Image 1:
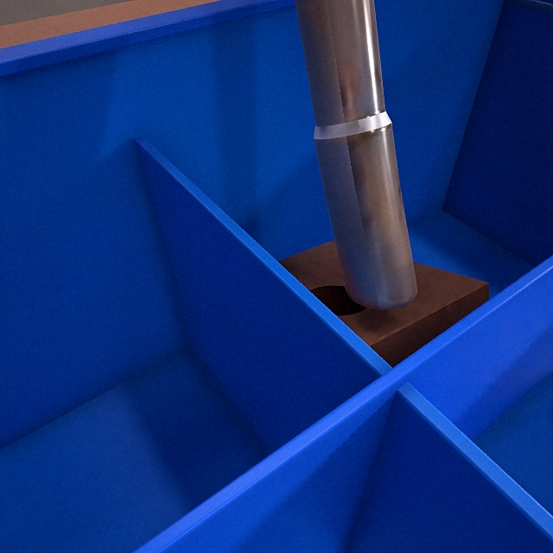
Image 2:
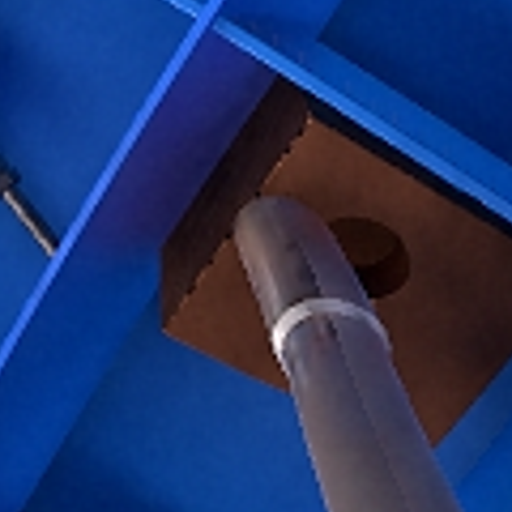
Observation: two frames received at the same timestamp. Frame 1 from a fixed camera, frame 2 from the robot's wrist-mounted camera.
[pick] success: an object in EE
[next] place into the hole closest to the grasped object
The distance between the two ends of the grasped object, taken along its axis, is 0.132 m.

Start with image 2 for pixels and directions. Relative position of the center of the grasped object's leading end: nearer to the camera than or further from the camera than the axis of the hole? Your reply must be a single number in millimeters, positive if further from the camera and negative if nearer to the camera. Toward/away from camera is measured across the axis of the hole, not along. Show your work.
Image 2: leading end at (281, 232), hole at (360, 258)
Image 1: leading end at (381, 296), hole at (334, 299)
Let g be the gap along the axis, d the offset away from image 2's camera, and s the offset to the right in image 2
s ≈ -13.8 mm
In image 2 it looks -10.4 mm out along the axis: 0.5 g + 0.87 d + 0.05 s = -10.4
In image 1 it looks -0.8 mm out along the axis: 0.9 g + 0.44 d + 0.04 s = -0.8
Solving: g = 7.2 mm, d = -15.3 mm
So: -15.3
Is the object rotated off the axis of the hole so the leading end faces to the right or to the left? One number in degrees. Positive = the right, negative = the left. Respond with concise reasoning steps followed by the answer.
Leading end at (281, 232)
50 mm back along its center line: (334, 362)
If it were straight, that would be at (317, 371)
The difference has a component of 19.4 px to the right
At about 6.29 px/mm, that's 19.4 / 6.29 = 3.1 mm
Its rear end leans asin(3.1 / 50) = 4° that way, so its leading end points to the left
So: -4
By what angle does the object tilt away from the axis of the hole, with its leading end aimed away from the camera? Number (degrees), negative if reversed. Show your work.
If it were straight, the object would be seen about 27° from end-on
It's seen about 26° from end-on
Its rear end leans 27 - 26 = 1° nearer to the camera, so its leading end points further from the camera
So: 1
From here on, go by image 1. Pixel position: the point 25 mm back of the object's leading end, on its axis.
(366, 208)
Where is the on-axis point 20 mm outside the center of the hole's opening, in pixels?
(326, 239)
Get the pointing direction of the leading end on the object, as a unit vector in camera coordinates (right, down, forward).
[0.23, 0.90, 0.37]
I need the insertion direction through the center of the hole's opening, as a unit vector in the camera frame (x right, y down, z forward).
[0.17, 0.91, 0.37]
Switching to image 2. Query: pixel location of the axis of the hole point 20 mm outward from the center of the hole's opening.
(378, 305)
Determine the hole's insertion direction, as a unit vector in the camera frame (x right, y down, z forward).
[-0.18, -0.40, 0.90]
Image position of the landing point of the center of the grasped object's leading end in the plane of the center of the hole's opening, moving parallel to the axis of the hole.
(278, 217)
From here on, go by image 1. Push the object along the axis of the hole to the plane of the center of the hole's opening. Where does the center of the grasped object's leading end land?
(383, 319)
